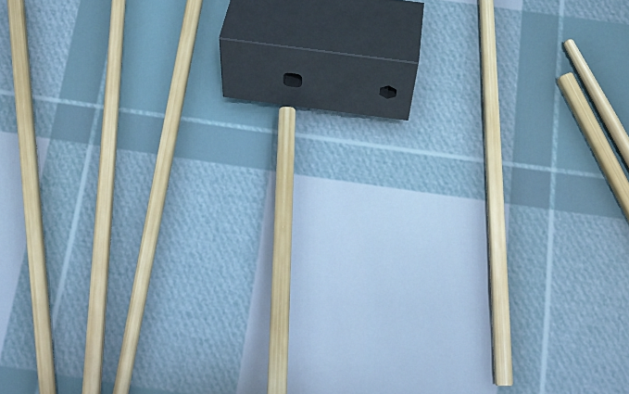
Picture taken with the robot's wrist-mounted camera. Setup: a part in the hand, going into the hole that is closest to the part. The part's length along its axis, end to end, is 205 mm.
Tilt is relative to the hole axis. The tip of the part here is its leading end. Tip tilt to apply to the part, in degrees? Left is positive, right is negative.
-7°
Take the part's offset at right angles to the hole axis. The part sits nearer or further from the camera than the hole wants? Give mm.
Further, 6.3 mm.
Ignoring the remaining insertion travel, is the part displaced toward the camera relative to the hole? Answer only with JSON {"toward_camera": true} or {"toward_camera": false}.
{"toward_camera": false}
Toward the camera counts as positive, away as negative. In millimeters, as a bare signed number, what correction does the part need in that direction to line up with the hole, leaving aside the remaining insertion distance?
6.3
